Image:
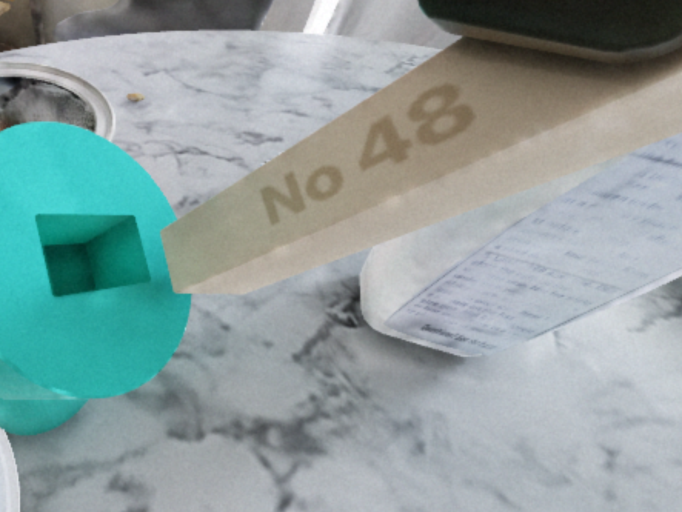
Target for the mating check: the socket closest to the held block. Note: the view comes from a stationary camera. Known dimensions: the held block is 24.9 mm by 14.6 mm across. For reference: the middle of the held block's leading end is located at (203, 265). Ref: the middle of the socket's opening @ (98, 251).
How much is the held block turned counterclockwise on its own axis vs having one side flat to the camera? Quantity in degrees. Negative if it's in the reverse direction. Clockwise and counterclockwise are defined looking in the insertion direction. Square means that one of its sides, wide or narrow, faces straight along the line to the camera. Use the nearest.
-19
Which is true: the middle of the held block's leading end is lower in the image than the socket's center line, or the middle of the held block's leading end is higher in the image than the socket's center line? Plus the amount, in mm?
12.1 mm lower
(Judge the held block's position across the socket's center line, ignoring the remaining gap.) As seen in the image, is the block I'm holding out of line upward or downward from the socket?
downward
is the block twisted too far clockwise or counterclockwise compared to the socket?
clockwise
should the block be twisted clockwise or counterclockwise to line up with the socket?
counterclockwise
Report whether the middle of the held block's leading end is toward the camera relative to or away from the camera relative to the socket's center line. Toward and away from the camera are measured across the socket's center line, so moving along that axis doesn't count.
Away
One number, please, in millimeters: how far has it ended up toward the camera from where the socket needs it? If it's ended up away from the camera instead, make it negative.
-17.3 mm
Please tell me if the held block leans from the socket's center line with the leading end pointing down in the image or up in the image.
Down
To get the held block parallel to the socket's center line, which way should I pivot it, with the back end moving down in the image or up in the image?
Down
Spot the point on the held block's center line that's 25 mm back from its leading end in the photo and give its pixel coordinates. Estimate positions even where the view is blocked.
(303, 216)
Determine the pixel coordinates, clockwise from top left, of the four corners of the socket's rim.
(34, 213), (134, 214), (151, 281), (52, 297)
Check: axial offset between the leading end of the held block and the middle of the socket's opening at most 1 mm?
No
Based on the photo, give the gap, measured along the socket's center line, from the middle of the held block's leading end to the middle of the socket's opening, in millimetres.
12.2
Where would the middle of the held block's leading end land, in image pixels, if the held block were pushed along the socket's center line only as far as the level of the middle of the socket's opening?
(166, 277)
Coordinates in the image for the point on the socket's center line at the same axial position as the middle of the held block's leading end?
(133, 233)
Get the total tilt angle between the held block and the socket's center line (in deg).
6
